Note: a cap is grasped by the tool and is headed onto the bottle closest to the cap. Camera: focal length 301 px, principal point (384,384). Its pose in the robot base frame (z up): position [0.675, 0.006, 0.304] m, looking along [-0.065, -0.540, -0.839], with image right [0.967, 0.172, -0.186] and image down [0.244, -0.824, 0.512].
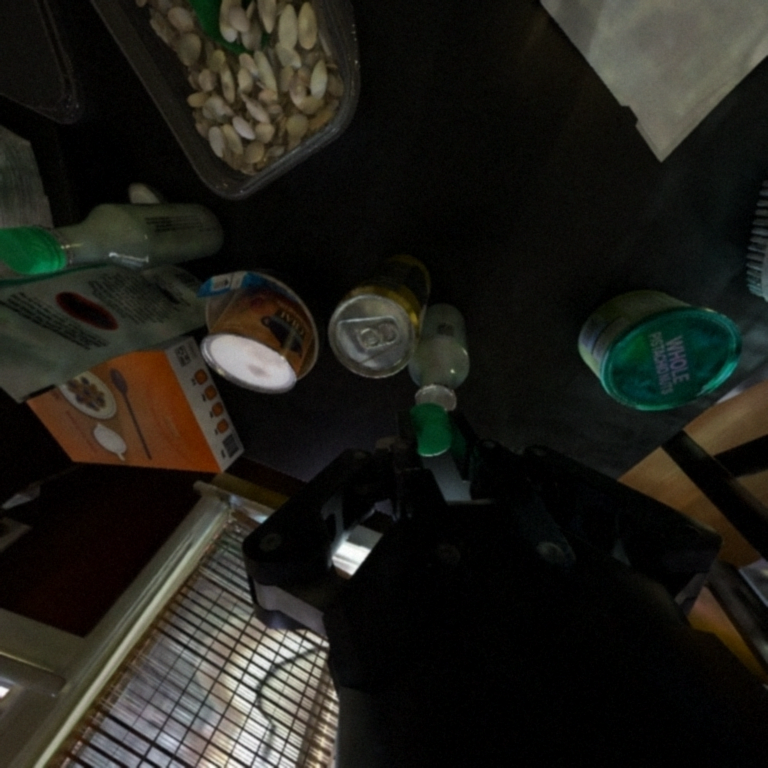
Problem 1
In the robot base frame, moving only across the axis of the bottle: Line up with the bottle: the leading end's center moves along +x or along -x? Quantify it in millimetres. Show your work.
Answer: Move right ≈ 4.5 mm, along [0.98, 0.18, 0.00]
Move farther from the camera ≈ 0.8 mm, along [0.18, -0.98, 0.00]
x: 4.5 × 0.98 + 0.8 × 0.18 = 4.6 mm
Answer: +x, 4.6 mm
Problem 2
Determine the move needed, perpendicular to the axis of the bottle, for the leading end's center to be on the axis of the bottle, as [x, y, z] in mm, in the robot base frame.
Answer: [4.6, 0.0, 0.0]
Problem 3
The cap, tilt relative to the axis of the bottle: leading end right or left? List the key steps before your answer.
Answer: Leading end at (426,419)
10 mm back along its center line: (428,430)
If it were straight, that would be at (425,429)
The difference has a component of 3.7 px right
At about 1.78 px/mm, that's 3.7 / 1.78 = 2.1 mm
Its rear end leans asin(2.1 / 10) = 12° that way, so its leading end points left
Answer: left
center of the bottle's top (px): (434,416)
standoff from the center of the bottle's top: 4.4 mm
